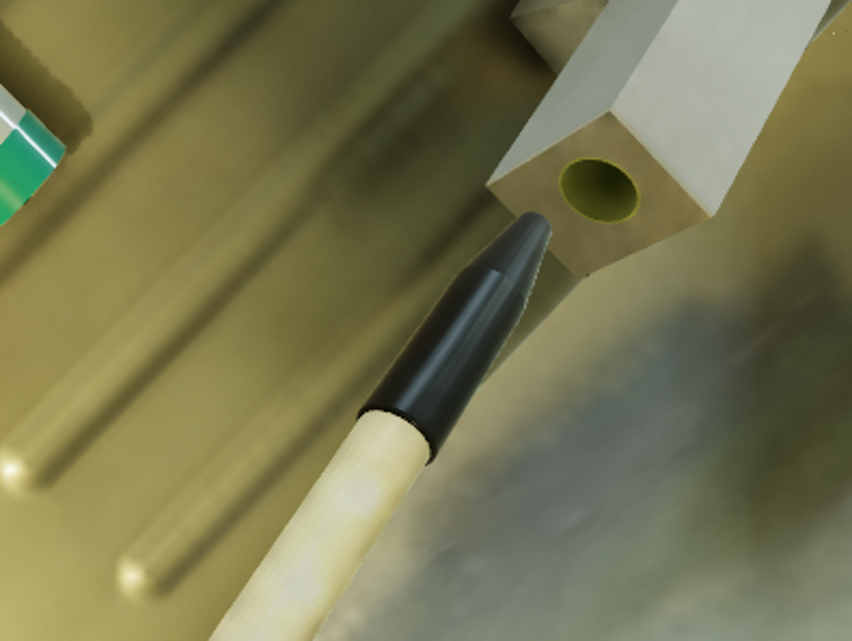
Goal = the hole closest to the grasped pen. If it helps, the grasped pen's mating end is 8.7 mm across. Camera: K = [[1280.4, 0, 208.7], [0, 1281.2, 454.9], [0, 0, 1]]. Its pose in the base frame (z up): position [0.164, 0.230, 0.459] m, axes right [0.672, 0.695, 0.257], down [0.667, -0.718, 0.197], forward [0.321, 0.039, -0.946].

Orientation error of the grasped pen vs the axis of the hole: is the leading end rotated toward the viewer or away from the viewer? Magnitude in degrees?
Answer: 1 degree away

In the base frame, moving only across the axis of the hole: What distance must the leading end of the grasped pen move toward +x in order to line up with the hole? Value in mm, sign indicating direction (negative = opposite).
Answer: 7

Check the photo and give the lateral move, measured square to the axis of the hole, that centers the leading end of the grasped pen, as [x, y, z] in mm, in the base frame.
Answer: [7.2, -1.8, -3.8]

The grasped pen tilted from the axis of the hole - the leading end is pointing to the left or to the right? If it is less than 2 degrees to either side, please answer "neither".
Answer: neither

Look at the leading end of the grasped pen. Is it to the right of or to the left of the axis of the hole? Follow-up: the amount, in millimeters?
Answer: 4 mm left

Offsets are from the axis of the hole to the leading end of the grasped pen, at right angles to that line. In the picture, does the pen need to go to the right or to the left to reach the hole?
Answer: It needs to go to the right.

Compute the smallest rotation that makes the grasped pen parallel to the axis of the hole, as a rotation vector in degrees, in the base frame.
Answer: [0, 0, 1]

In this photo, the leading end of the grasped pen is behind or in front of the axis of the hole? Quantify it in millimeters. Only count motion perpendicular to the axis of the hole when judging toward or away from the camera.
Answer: 7 mm in front
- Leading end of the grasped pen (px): (535, 224)
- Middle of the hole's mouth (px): (598, 191)
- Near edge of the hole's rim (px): (614, 166)
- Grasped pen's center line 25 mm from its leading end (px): (434, 378)
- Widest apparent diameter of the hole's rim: 80 px
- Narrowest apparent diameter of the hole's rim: 57 px
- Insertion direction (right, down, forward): [0.53, -0.74, 0.43]
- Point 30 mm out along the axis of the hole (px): (493, 363)
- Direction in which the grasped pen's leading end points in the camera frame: [0.54, -0.72, 0.44]
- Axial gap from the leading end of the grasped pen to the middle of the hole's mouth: 16 mm
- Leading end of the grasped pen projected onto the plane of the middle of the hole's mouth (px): (591, 135)
